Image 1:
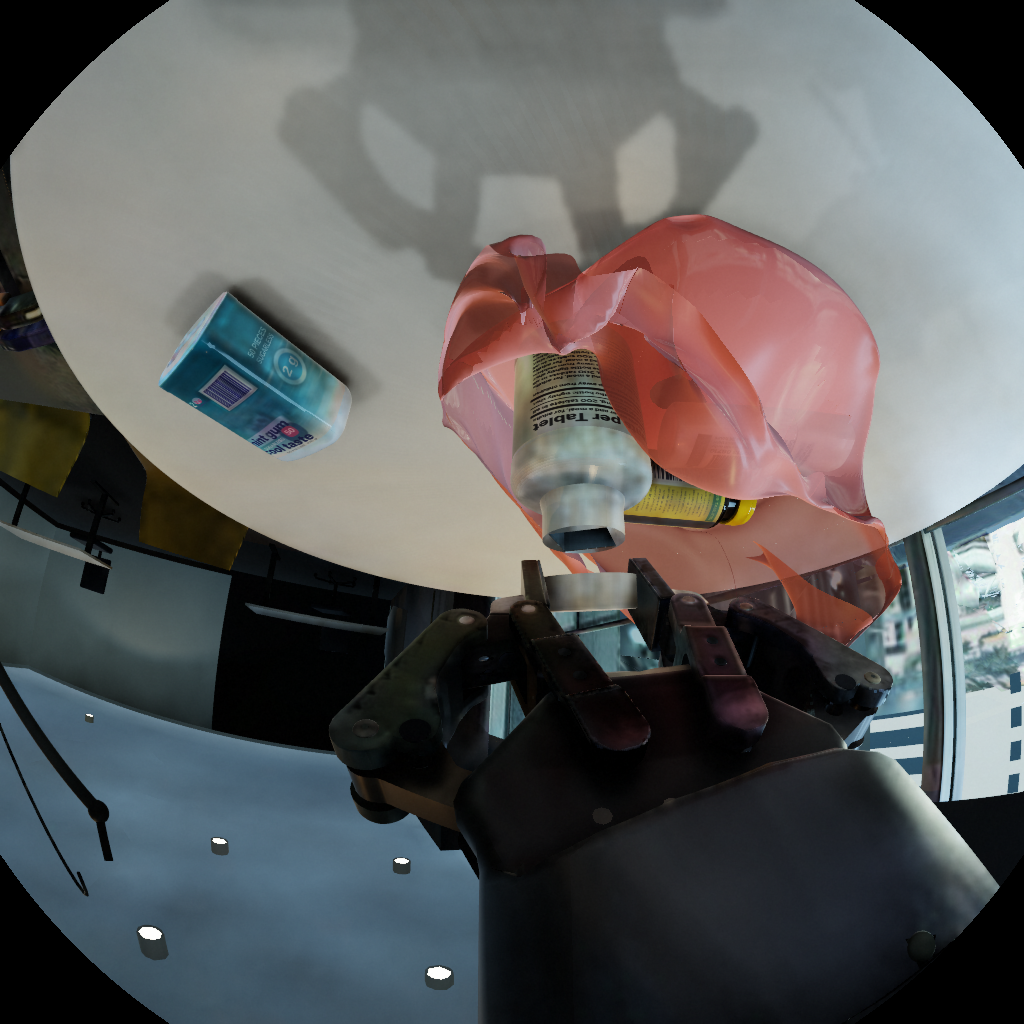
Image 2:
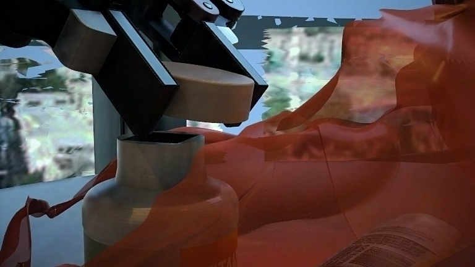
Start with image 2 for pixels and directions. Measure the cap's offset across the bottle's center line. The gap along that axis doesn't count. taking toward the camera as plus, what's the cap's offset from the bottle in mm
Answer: +7.1 mm
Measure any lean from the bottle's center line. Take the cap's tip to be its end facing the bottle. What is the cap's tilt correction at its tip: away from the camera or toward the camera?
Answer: The tip needs 5.1° toward the camera.
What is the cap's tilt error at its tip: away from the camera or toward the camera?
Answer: The tip is off by 5.1° away from the camera.
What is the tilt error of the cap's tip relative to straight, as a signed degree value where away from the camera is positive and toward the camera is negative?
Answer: +5.1°
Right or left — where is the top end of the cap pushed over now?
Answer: It is pushed over to the right.
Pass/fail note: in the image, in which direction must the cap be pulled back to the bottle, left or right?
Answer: Left
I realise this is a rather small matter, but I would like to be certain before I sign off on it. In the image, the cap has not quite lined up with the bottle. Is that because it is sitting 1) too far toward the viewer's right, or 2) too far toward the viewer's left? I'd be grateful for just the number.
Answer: 1
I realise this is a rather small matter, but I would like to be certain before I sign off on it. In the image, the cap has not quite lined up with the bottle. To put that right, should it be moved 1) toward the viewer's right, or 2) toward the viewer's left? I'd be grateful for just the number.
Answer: 2
